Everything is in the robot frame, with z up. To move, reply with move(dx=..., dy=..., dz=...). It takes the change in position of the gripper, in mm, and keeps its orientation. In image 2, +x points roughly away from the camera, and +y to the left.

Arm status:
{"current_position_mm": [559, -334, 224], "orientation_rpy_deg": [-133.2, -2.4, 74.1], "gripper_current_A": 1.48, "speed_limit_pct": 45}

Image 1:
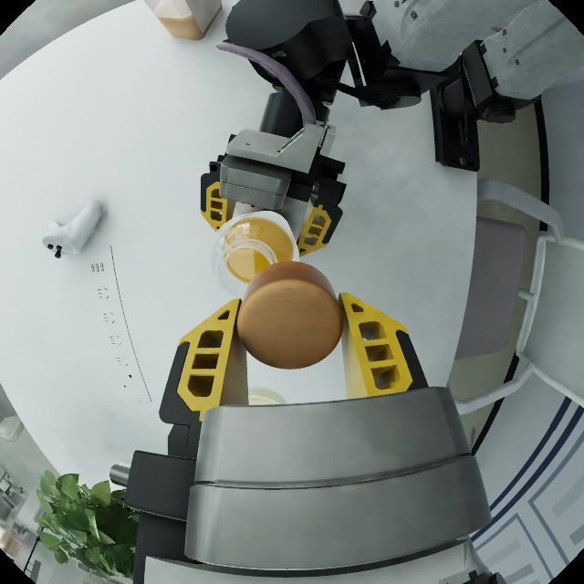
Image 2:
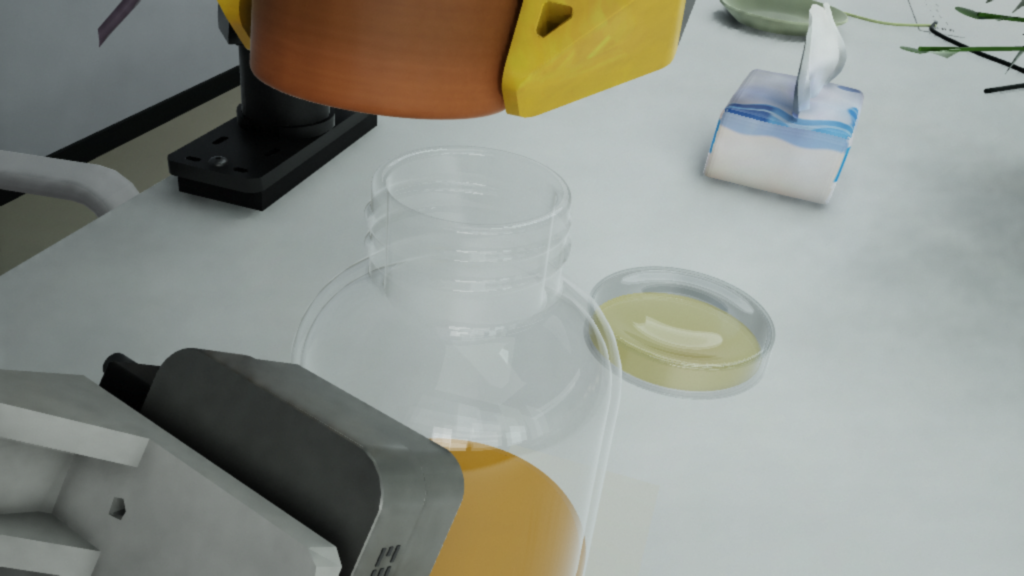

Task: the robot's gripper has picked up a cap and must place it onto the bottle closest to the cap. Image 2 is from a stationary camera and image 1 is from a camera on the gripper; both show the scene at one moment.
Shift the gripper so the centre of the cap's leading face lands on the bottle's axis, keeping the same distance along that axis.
move(dx=-21, dy=-18, dz=0)
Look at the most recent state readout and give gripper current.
1.48 A
